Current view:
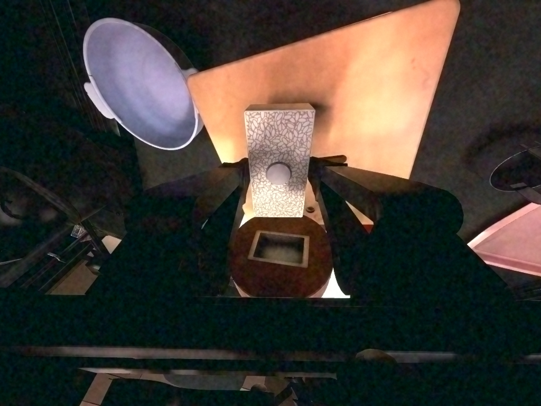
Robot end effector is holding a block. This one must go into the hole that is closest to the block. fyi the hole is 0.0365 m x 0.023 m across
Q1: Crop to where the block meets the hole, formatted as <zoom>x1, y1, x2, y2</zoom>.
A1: <zoom>160, 60, 410, 310</zoom>
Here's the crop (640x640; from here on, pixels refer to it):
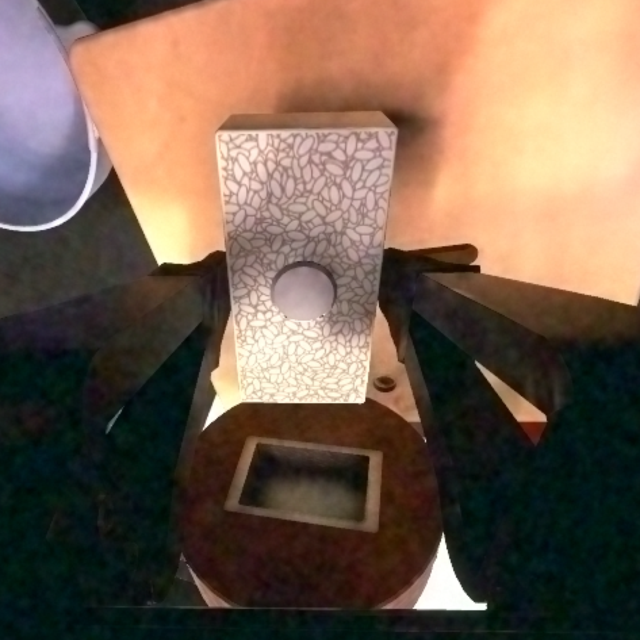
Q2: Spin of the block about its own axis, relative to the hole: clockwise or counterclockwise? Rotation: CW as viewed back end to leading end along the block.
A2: counterclockwise
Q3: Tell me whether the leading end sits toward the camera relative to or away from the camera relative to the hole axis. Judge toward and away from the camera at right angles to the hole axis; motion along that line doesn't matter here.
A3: away
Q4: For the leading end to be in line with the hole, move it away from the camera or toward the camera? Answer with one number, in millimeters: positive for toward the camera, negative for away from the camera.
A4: 20.3
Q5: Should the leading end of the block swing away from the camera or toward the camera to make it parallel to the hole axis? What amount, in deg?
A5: away, 6°
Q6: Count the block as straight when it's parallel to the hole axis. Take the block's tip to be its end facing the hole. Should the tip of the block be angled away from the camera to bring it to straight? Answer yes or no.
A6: yes
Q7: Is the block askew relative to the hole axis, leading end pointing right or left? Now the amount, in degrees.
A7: left, 4°
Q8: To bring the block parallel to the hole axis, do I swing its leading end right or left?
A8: right
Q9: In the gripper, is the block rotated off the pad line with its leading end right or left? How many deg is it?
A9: 0°
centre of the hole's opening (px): (305, 479)
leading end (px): (302, 380)
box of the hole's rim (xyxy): [237, 442, 369, 523]
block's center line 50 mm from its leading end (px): (304, 214)
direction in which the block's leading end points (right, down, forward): [0.01, 0.81, 0.58]
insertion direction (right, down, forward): [0.07, 0.74, 0.67]
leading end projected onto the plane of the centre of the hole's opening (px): (305, 427)
